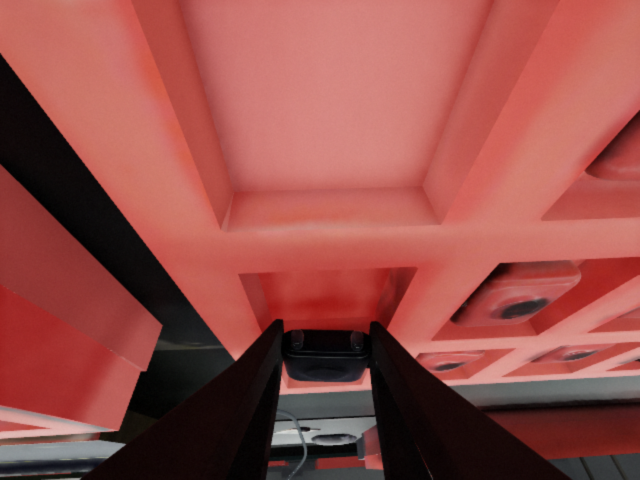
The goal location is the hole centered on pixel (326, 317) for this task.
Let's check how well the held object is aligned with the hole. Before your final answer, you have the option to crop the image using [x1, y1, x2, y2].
[140, 130, 490, 480]
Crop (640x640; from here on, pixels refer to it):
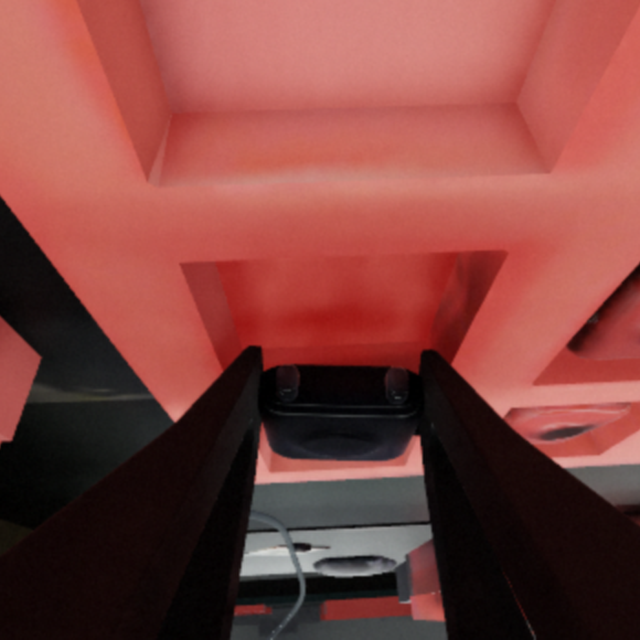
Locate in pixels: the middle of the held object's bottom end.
(339, 398)
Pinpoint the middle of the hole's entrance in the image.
(340, 341)
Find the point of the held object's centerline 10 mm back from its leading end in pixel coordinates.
(339, 445)
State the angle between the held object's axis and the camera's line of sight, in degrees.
71 deg
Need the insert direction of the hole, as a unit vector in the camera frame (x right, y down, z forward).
[-0.05, -0.77, 0.64]
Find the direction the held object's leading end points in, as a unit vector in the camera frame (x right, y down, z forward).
[0.02, -0.76, 0.65]
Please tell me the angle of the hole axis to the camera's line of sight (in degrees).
66 deg
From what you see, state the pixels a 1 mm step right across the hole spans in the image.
5.2
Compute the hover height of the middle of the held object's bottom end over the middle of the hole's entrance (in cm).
0.14 cm
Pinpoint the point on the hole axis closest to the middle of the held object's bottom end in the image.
(340, 349)
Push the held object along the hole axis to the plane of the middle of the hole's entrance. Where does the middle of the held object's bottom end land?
(339, 392)
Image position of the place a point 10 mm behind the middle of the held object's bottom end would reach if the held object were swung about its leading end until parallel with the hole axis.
(342, 445)
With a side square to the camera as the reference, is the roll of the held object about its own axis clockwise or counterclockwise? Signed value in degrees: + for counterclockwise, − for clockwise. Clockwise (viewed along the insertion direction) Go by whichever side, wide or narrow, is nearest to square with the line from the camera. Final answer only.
-1
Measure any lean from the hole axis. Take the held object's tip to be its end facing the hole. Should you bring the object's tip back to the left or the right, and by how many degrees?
The left, 4°
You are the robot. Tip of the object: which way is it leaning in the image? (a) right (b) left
a
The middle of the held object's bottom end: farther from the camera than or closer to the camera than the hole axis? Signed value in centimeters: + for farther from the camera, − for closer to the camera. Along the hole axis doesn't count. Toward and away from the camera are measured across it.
+2.79
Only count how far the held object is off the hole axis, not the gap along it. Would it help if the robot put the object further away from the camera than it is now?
No
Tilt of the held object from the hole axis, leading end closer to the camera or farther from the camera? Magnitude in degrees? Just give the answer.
Farther, 1 deg
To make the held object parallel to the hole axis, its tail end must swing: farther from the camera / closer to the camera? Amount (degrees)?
Farther, 1 deg
